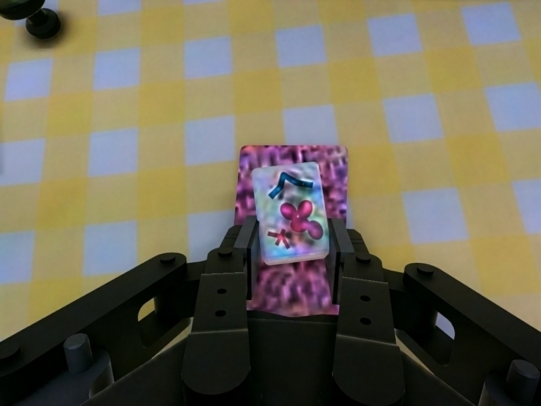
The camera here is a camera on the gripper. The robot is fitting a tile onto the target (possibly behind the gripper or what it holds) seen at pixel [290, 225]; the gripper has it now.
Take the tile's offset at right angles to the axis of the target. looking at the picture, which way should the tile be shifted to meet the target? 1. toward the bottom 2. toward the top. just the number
1
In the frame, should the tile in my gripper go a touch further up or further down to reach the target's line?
down
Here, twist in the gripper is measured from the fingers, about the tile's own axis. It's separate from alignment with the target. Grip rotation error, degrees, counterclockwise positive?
+9°
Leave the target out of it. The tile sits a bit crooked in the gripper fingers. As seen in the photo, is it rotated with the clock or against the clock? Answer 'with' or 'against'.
against
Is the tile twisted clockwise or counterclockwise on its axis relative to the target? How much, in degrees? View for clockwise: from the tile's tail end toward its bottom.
9 degrees counterclockwise
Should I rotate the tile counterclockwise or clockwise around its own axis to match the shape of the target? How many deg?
9 degrees clockwise
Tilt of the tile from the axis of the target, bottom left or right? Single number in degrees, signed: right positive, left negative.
0
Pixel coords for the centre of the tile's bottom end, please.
(290, 219)
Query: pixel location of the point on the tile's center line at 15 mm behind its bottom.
(290, 211)
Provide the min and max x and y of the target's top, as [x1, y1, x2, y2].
[225, 142, 348, 322]
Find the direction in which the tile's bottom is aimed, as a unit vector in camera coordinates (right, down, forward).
[0.06, 0.27, 0.96]
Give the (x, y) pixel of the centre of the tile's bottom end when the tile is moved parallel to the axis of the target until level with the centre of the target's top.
(290, 220)
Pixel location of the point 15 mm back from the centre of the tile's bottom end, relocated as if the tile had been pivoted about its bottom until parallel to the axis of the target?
(289, 212)
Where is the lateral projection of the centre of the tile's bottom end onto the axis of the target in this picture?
(290, 224)
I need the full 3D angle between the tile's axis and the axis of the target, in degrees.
1
